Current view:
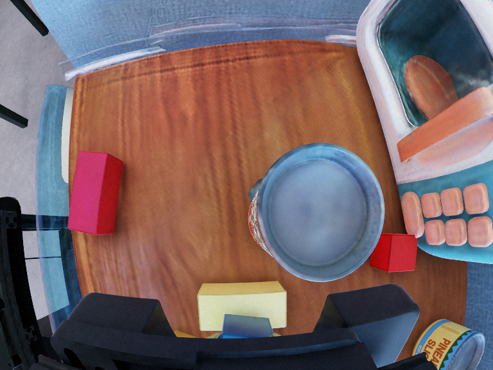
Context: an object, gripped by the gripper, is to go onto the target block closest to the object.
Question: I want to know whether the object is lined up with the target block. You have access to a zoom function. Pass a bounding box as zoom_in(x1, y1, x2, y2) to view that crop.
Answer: zoom_in(160, 220, 310, 370)
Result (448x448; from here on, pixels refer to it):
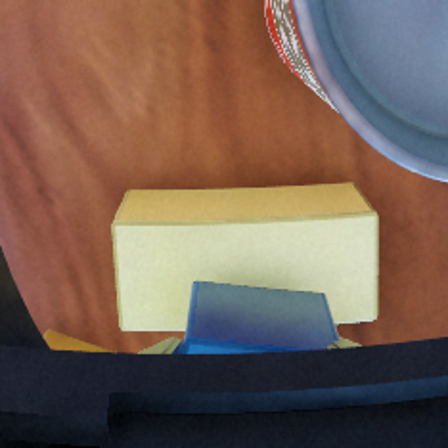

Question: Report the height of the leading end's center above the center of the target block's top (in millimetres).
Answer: 9 mm

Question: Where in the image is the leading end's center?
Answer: (251, 343)

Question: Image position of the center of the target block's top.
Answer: (247, 277)

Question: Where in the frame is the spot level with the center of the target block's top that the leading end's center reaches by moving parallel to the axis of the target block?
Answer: (249, 327)

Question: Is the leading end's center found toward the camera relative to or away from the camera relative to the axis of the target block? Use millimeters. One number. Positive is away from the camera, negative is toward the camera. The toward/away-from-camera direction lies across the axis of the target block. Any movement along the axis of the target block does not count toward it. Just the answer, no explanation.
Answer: 13

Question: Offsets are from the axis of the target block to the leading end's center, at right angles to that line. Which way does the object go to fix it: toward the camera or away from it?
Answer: Toward the camera, 13 mm.

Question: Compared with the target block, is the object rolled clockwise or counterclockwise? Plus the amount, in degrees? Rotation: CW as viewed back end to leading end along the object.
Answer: clockwise, 9°

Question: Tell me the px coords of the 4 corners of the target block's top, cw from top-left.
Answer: (110, 220), (378, 211), (378, 322), (118, 332)

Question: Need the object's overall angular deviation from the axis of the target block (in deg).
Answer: 3°
